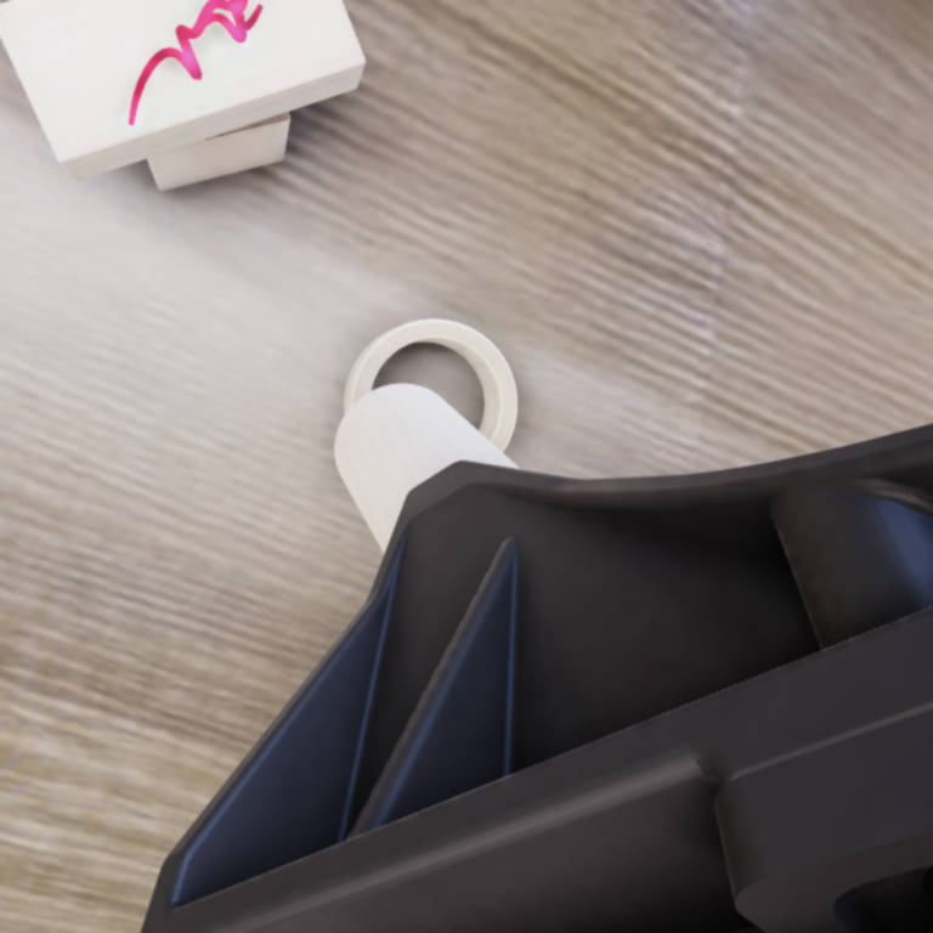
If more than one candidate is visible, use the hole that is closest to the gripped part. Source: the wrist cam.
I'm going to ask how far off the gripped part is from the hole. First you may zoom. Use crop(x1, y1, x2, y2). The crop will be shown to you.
crop(250, 210, 650, 610)
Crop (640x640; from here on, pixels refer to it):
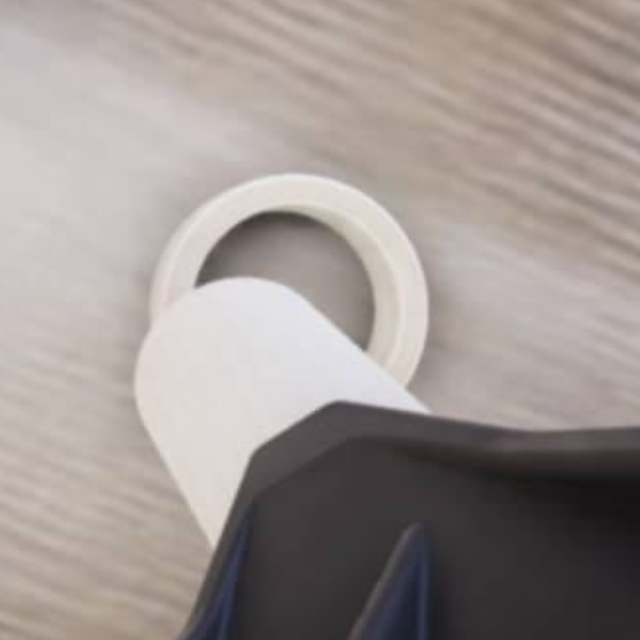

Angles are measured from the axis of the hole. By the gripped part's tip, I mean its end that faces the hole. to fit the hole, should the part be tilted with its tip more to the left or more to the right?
right

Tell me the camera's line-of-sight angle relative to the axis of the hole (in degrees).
13°

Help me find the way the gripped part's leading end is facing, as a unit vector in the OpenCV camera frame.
[-0.33, -0.35, 0.88]

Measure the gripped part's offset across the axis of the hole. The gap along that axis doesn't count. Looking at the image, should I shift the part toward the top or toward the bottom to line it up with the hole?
Shift it toward the top of the image.

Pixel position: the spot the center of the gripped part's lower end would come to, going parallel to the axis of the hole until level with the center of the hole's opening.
(227, 373)

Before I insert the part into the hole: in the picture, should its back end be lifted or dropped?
Lifted

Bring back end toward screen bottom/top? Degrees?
Toward screen top, 15°

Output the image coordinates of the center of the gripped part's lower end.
(237, 377)

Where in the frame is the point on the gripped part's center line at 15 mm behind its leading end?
(265, 413)

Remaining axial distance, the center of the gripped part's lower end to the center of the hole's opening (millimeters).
Can't tell exactly from nearly end-on: about 4 to 25 mm. A side view would help.

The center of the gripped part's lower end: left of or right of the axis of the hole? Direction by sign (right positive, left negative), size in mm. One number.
-11

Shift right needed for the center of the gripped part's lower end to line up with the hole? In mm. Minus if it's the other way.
11

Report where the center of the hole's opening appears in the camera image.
(298, 311)
